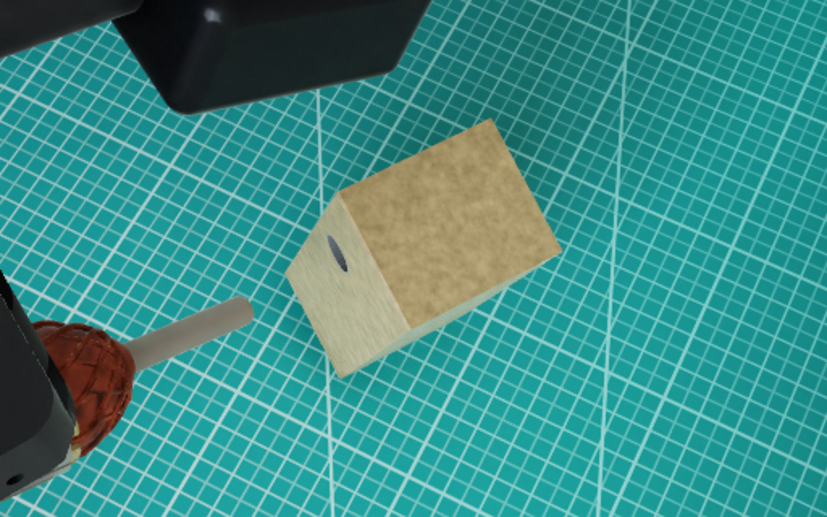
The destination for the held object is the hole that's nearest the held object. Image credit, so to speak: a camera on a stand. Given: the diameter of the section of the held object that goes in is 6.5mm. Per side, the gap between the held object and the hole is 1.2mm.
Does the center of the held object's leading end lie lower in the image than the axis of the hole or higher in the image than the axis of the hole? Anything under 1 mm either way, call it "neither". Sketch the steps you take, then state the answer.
Leading end at (247, 308), hole at (337, 253)
Gap along the axis ≈ 23.2 mm
Pushed straight in, it lands at (343, 260)
Its miss has a component of 8.9 px toward the bottom of the picture
Scale that way ≈ 4.6 px/mm
Offset = 8.9 / 4.6 = 1.9 mm
Answer: lower
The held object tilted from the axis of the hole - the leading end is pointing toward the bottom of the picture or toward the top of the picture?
down
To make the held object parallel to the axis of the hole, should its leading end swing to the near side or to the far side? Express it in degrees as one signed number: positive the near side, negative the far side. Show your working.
If it were straight, the held object would be seen about 82° from end-on
It's seen about 68° from end-on
Its rear end leans 82 - 68 = 14° to the near side, so its leading end points to the far side
Answer: 14
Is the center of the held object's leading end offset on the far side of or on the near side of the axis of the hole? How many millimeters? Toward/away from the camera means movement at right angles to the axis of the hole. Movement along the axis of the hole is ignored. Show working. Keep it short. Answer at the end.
Leading end at (247, 308), hole at (337, 253)
Gap along the axis ≈ 23.2 mm
Pushed straight in, it lands at (343, 260)
Its miss has a component of 1.7 px to the near side
Scale that way ≈ 0.98 px/mm
Offset = 1.7 / 0.98 = 1.7 mm
Answer: 1.7 mm to the near side
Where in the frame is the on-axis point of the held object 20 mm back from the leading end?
(164, 343)
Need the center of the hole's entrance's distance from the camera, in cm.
33.1 cm
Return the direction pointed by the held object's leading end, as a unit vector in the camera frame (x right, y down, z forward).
[0.81, -0.35, 0.48]
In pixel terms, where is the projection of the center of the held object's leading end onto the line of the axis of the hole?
(242, 300)
